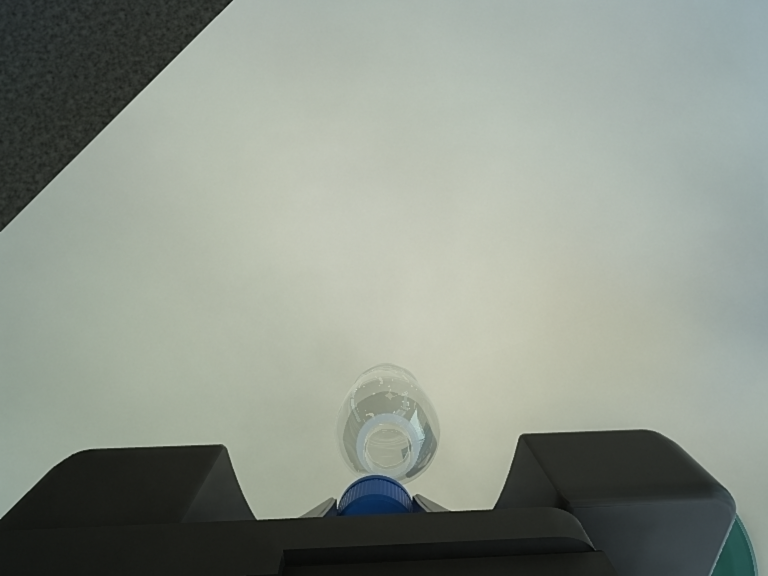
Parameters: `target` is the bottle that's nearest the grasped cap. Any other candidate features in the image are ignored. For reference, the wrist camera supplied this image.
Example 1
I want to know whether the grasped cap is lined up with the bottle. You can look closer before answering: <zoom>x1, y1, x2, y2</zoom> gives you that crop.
<zoom>290, 376, 490, 576</zoom>
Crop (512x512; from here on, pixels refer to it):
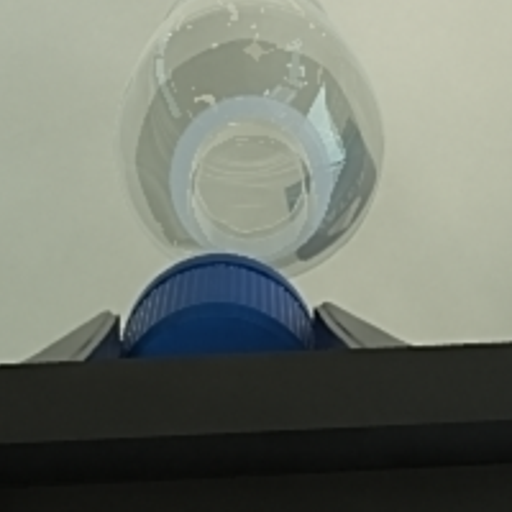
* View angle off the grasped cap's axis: 30 degrees
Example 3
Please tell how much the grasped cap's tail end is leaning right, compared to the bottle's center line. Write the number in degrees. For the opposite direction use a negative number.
0
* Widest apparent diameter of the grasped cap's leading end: 201 px
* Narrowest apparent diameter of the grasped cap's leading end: 196 px
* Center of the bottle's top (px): [251, 201]
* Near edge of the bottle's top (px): [251, 133]
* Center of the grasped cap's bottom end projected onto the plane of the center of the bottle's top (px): [222, 273]
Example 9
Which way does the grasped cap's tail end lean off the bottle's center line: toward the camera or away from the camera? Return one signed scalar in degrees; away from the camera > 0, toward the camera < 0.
4
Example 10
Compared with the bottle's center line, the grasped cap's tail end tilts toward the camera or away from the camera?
Away
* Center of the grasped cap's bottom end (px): [219, 352]
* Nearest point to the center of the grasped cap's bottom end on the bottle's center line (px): [254, 265]
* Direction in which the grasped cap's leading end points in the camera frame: [-0.01, 0.03, 1.00]
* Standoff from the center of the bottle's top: 28.0 mm
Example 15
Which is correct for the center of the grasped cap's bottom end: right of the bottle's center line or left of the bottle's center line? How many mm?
Left, 5.4 mm
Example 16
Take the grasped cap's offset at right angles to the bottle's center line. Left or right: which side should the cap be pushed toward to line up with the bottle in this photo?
right
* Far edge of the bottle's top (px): [252, 270]
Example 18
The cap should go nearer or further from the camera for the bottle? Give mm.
Nearer, 12.7 mm.
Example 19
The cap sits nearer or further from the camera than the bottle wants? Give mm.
Further, 12.7 mm.
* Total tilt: 4 degrees
